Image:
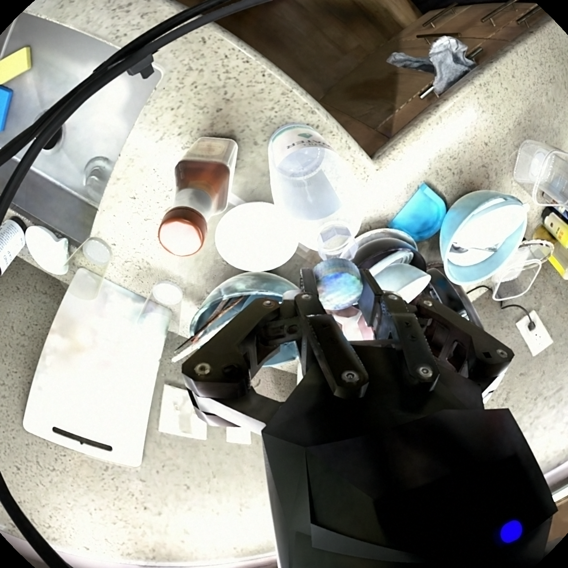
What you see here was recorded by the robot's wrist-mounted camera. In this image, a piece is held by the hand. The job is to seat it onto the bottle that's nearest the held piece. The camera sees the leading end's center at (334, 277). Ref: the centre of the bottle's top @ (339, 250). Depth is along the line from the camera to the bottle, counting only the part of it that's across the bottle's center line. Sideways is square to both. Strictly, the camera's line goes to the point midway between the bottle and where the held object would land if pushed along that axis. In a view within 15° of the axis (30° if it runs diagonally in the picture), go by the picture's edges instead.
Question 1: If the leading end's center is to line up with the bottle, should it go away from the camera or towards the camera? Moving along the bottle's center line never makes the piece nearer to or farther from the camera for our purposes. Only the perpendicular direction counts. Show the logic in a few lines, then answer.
Leading end at (334, 277), bottle at (339, 250)
Gap along the axis ≈ 16.7 mm
Pushed straight on, it lands at (329, 261)
Its miss has a component of 6.7 px away from the camera
Scale that way ≈ 1.08 px/mm
Offset = 6.7 / 1.08 = 6.2 mm
=> towards

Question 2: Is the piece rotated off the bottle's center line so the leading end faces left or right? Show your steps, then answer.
Leading end at (334, 277)
10 mm back along its center line: (336, 288)
If it were straight, that would be at (338, 288)
The difference has a component of 1.0 px left
At about 1.59 px/mm, that's 1.0 / 1.59 = 0.6 mm
Its tail end leans asin(0.6 / 10) = 3° that way, so its leading end points right
=> right

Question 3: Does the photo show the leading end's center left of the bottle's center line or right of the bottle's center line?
left

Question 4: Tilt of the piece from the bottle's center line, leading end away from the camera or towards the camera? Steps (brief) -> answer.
If it were straight, the piece would be seen about 47° from end-on
It's seen about 41° from end-on
Its tail end leans 47 - 41 = 6° towards the camera, so its leading end points away from the camera
=> away
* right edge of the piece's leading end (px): (358, 270)
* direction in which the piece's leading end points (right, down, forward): [0.01, -0.66, 0.75]
